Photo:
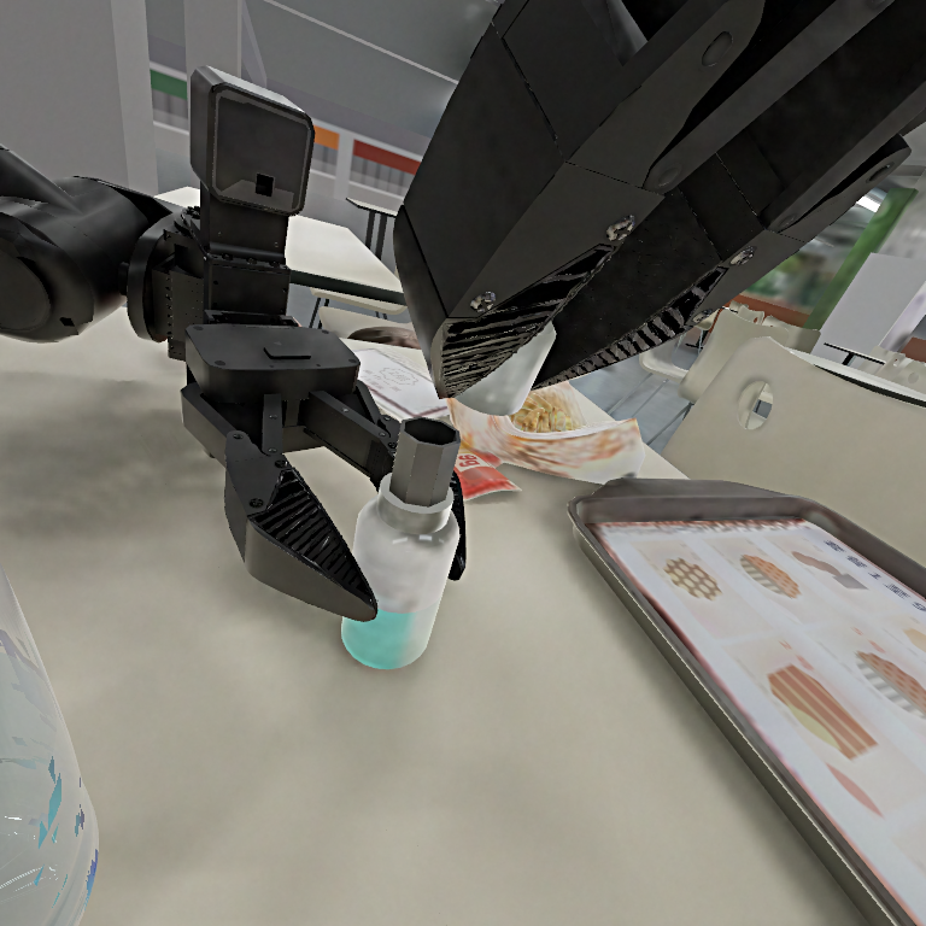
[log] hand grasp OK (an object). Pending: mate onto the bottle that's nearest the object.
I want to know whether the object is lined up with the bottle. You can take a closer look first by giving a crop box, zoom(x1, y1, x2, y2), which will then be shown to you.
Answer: zoom(380, 310, 620, 550)
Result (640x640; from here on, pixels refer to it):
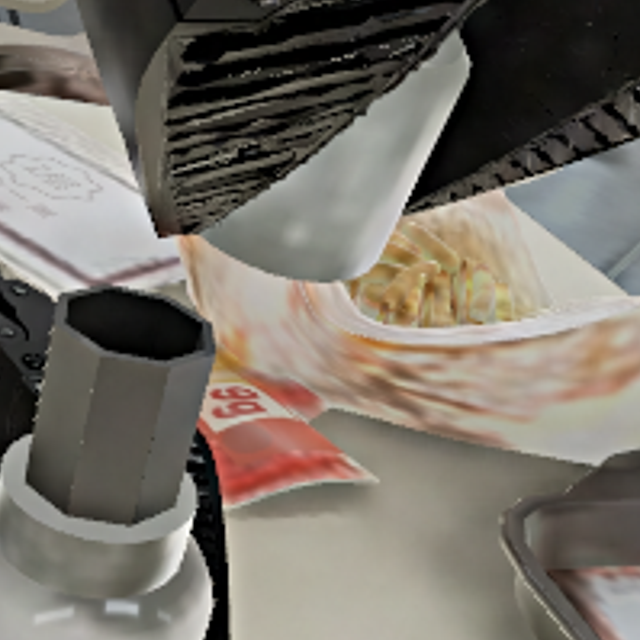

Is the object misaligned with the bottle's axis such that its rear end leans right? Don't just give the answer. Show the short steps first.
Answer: Leading end at (276, 211)
10 mm back along its center line: (305, 140)
If it were straight, that would be at (298, 131)
The difference has a component of 8.0 px right
At about 8.64 px/mm, that's 8.0 / 8.64 = 0.9 mm
Its rear end leans asin(0.9 / 10) = 5° that way, so its leading end points left
Final answer: Yes

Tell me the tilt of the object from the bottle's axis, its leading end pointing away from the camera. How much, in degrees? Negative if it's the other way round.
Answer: +11

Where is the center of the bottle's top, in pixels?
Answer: (135, 323)

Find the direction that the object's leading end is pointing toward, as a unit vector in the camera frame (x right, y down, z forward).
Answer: [-0.30, 0.71, 0.64]

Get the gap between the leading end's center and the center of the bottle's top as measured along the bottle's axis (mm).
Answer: 17.9 mm

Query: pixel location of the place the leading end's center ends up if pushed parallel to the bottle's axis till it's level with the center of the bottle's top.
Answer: (240, 340)

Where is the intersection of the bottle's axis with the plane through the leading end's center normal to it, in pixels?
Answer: (165, 190)

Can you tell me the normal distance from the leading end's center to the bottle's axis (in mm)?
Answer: 13.7 mm
